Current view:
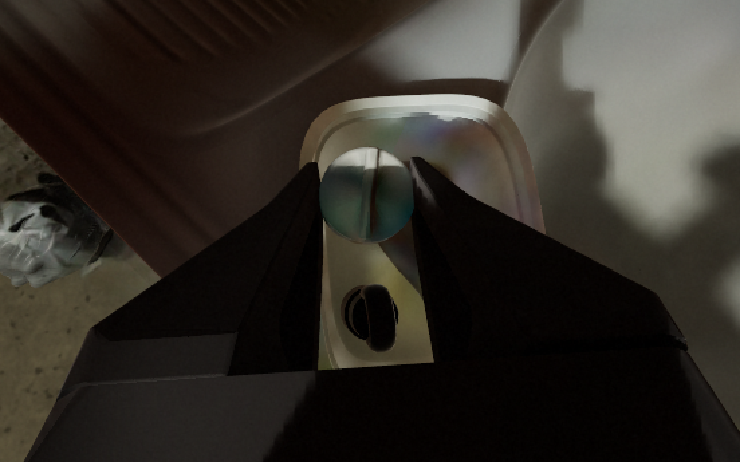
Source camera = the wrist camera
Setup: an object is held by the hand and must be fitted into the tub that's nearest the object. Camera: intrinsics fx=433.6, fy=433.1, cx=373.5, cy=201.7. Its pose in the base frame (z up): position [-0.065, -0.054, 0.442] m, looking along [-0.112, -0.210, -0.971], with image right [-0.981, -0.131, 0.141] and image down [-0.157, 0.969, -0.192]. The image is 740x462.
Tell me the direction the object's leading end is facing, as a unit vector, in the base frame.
[-0.03, -0.10, -0.99]
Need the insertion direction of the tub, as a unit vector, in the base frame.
[0.00, 0.00, -1.00]
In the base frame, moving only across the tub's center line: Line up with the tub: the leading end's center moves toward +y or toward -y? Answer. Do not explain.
+y
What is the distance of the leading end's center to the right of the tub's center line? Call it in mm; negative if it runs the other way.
-27.0
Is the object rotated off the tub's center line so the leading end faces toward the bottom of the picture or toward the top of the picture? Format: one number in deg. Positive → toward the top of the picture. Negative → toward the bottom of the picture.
5
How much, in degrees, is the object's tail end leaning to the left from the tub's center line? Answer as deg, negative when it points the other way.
2
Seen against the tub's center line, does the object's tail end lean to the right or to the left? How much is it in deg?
2 degrees left
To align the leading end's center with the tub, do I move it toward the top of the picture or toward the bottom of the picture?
down
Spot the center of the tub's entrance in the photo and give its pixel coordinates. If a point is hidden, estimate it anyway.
[430, 245]
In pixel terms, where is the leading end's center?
[365, 198]
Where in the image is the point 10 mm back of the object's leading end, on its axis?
[368, 194]
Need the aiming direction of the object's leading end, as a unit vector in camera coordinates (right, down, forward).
[-0.10, 0.10, 0.99]
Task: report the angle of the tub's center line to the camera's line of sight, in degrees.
16
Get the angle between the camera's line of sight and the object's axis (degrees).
8
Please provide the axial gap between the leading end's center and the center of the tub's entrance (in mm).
28.0
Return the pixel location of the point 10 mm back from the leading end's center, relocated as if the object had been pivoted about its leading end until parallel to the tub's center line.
[369, 190]
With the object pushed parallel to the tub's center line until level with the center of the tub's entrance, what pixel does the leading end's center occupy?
[355, 214]
